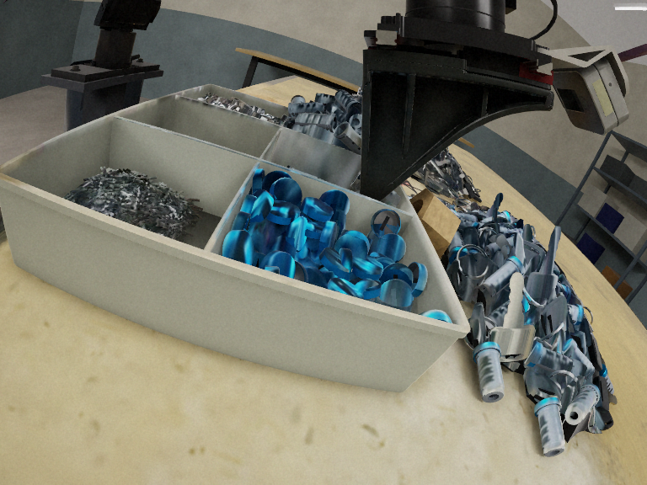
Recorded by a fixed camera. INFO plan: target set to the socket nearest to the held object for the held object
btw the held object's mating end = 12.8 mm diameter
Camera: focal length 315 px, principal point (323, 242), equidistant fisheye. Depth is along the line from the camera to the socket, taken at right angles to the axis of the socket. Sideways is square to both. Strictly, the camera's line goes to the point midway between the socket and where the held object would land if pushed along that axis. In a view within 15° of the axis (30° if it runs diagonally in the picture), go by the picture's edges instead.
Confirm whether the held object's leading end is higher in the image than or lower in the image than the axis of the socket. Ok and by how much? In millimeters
lower, 5.6 mm
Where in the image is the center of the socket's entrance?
(414, 208)
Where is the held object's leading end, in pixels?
(395, 204)
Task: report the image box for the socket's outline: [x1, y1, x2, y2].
[406, 199, 423, 218]
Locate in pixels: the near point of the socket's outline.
(418, 212)
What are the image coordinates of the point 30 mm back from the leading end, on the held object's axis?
(356, 176)
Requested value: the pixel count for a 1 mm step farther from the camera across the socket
0.7
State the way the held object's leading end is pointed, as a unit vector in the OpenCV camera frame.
[0.82, 0.55, 0.11]
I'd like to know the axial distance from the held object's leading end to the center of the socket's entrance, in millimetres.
11.3 mm
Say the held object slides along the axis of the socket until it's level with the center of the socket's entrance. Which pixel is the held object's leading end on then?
(408, 214)
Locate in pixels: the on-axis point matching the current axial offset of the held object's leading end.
(401, 198)
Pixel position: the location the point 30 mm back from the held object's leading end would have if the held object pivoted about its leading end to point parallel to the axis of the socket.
(359, 175)
